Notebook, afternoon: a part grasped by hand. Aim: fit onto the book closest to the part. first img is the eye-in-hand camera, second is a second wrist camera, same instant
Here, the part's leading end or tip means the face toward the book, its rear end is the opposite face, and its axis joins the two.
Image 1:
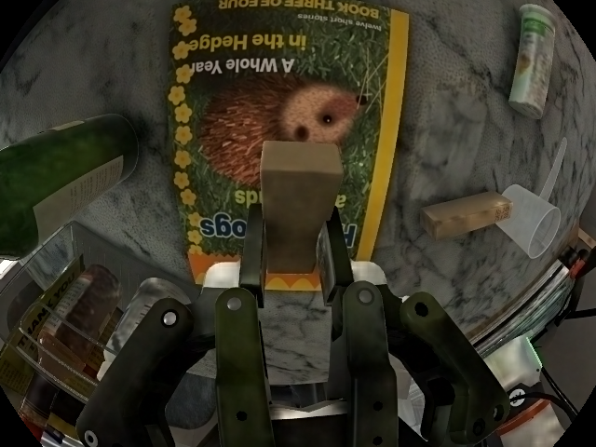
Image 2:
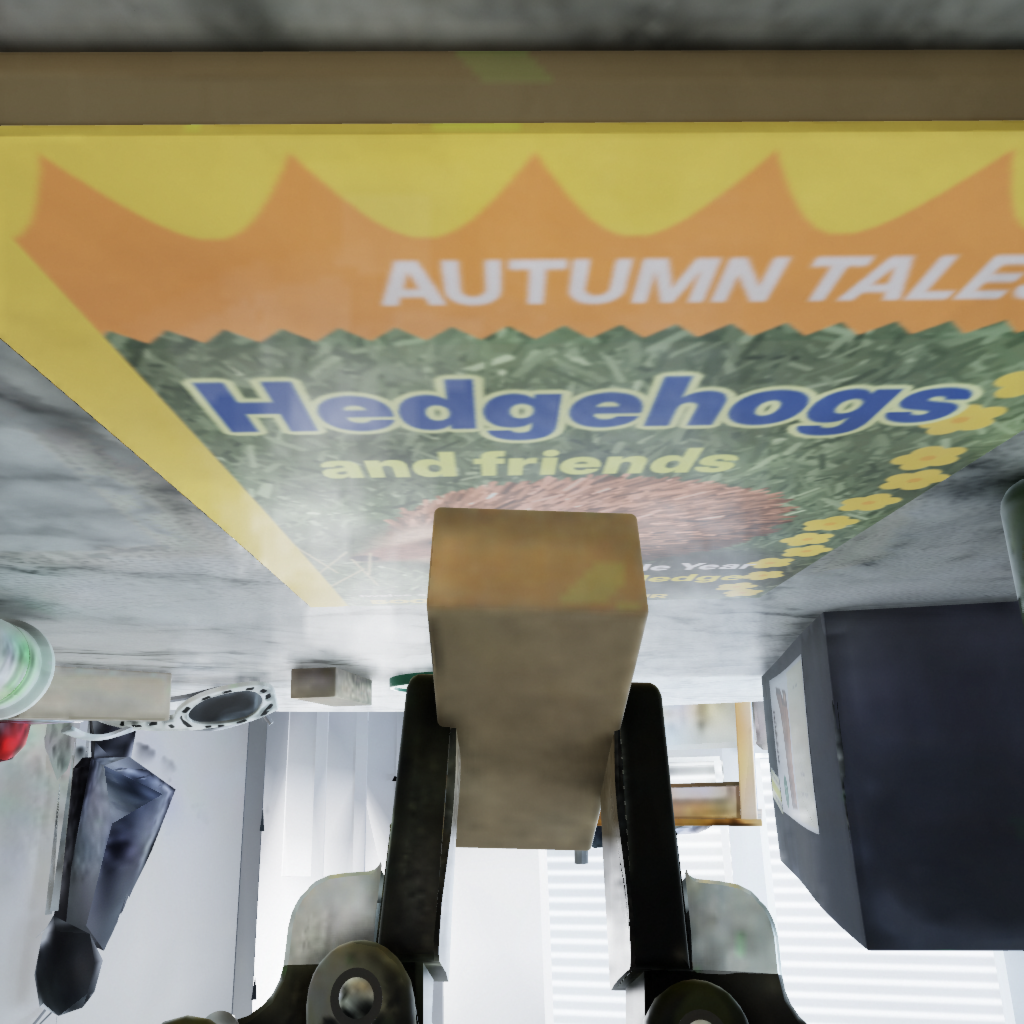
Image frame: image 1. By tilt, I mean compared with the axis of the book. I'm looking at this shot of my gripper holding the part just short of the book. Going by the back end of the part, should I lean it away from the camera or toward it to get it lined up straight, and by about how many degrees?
Toward the camera, 24.8°
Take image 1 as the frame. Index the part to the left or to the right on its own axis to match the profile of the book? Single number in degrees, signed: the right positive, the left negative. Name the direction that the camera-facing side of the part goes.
0.0
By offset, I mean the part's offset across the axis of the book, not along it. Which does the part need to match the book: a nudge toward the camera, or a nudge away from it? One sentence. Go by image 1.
It needs a nudge toward the camera.
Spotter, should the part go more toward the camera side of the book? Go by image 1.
Yes
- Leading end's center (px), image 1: [293, 209]
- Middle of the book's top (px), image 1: [281, 162]
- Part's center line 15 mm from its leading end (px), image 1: [295, 237]
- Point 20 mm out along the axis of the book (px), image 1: [279, 173]
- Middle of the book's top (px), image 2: [558, 505]
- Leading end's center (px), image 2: [526, 664]
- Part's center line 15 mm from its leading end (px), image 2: [526, 754]
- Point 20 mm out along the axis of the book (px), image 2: [562, 614]
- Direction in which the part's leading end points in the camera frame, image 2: [0.01, -0.75, 0.66]
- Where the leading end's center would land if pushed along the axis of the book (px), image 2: [520, 482]
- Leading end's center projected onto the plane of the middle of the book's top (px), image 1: [293, 186]
